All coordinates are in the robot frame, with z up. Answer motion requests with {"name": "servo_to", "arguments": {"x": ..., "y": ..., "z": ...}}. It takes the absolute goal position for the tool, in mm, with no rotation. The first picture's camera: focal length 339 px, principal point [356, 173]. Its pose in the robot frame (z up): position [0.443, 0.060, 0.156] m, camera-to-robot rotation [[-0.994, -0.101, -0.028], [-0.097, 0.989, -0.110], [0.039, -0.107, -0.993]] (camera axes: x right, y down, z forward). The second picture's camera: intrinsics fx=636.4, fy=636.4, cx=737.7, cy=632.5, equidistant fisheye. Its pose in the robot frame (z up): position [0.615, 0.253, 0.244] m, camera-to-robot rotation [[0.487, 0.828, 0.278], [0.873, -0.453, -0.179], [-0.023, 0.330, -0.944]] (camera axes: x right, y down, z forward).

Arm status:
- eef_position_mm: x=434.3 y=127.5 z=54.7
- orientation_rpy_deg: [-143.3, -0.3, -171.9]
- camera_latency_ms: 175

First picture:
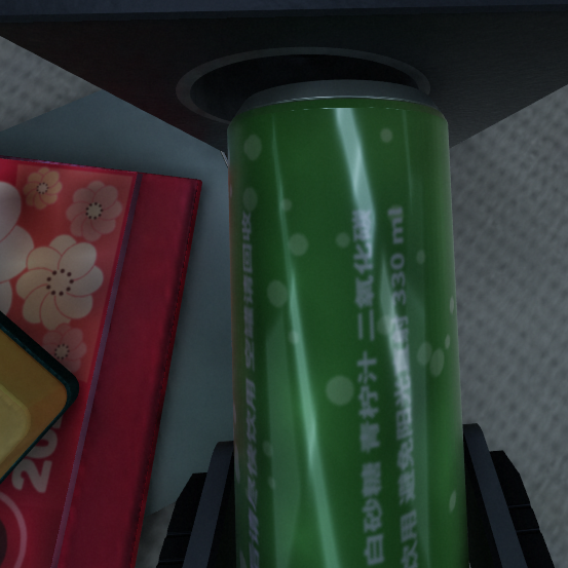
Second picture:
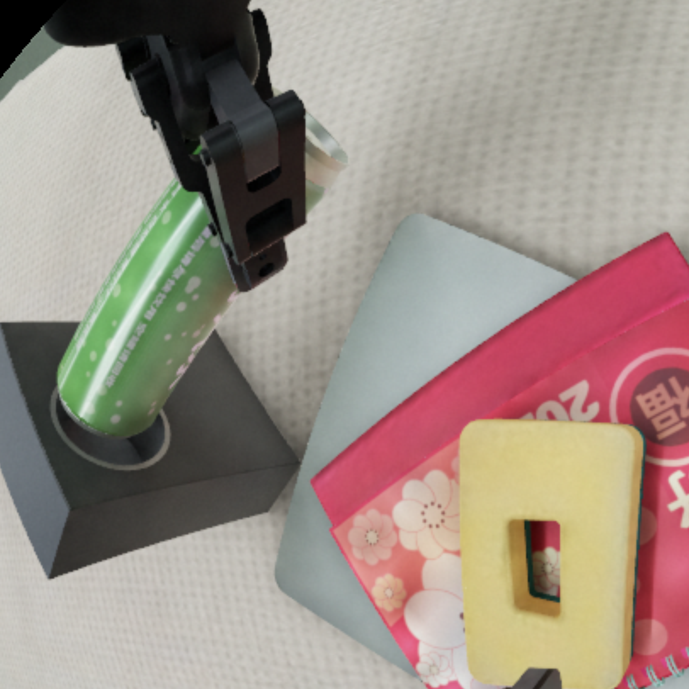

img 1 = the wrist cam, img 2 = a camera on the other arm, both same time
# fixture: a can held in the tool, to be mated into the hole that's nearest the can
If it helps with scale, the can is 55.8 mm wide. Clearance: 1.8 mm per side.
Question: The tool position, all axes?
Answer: x=434.3 y=127.5 z=54.7

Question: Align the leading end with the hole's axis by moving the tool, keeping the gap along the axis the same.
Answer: {"name": "servo_to", "arguments": {"x": 442.1, "y": 128.7, "z": 51.3}}

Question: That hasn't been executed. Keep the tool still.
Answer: {"name": "servo_to", "arguments": {"x": 434.3, "y": 127.5, "z": 54.7}}

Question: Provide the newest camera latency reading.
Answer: 175 ms
